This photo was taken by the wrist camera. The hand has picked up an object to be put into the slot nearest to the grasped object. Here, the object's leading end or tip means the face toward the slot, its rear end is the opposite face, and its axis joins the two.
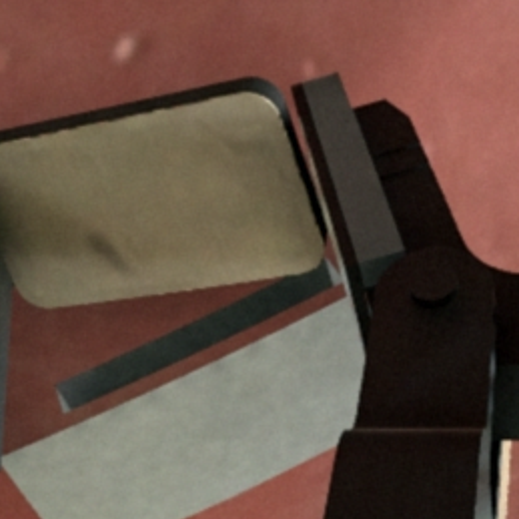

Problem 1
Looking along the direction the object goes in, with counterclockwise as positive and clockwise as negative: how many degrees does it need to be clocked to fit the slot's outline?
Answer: 29°
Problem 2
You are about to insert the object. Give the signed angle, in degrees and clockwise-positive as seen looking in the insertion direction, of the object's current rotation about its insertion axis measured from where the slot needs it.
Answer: +29°
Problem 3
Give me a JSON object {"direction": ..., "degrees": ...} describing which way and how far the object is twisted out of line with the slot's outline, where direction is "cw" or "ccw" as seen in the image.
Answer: {"direction": "cw", "degrees": 29}
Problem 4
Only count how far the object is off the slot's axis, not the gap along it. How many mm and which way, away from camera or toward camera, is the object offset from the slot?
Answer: 7.2 mm toward the camera.
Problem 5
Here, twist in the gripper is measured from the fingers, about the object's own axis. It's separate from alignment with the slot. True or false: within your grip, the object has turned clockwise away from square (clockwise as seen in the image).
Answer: True
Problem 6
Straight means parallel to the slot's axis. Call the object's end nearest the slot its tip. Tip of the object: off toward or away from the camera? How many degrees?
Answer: Toward, 9°
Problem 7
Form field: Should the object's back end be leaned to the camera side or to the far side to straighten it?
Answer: The back end should be leaned 9° to the camera side.
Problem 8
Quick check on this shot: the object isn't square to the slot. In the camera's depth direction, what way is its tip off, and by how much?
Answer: Toward the camera, 9°
